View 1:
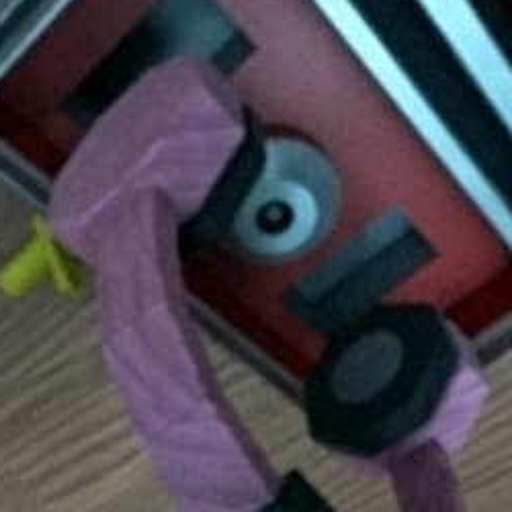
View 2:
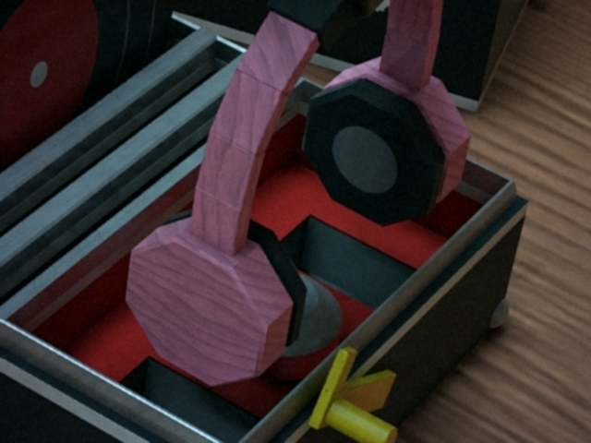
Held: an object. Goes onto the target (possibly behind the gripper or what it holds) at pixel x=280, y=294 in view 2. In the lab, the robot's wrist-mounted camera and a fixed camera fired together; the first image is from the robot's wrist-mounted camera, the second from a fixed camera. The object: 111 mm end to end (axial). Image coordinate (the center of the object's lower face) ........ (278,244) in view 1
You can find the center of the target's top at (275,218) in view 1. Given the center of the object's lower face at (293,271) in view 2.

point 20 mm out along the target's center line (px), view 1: (285,260)
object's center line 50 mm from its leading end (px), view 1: (301,372)
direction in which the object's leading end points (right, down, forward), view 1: [-0.07, -0.67, 0.74]
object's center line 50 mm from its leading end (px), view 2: (318,137)
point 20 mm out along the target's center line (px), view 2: (289,241)
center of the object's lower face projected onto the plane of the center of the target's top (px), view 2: (290,294)
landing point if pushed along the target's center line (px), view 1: (274,227)
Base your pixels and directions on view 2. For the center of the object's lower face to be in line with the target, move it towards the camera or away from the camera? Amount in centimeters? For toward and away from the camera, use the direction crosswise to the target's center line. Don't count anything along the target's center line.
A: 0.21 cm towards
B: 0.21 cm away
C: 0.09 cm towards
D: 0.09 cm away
C
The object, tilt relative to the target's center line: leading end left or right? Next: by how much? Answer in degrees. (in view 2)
0°
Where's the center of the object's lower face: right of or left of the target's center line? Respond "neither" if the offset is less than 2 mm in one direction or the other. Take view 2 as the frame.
right
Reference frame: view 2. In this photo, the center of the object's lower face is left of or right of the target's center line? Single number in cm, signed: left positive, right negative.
-0.28
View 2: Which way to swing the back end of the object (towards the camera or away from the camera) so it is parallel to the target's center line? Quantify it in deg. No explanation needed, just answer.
away, 2°
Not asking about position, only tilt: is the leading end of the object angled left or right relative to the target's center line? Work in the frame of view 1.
right
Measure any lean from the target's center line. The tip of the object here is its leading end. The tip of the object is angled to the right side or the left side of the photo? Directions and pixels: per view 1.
It is angled to the right side.
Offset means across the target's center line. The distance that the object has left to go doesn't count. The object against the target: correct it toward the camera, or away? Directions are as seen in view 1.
toward the camera
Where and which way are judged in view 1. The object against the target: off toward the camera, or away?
away
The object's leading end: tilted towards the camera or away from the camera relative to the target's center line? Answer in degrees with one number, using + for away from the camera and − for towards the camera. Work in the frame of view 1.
1
